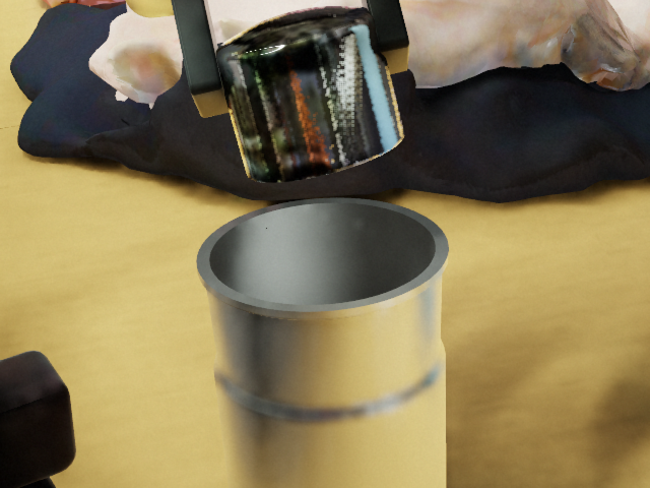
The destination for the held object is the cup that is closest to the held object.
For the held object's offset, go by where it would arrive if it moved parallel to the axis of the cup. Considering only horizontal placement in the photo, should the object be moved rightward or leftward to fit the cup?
It should be moved leftward.
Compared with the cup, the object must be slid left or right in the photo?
Left
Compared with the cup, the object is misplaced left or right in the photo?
Right
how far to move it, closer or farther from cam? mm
closer, 11.6 mm
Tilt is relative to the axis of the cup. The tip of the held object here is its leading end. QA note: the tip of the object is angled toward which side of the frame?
Right
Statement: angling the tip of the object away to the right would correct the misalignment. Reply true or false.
false
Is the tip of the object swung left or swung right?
It's swung right.
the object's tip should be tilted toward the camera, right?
no
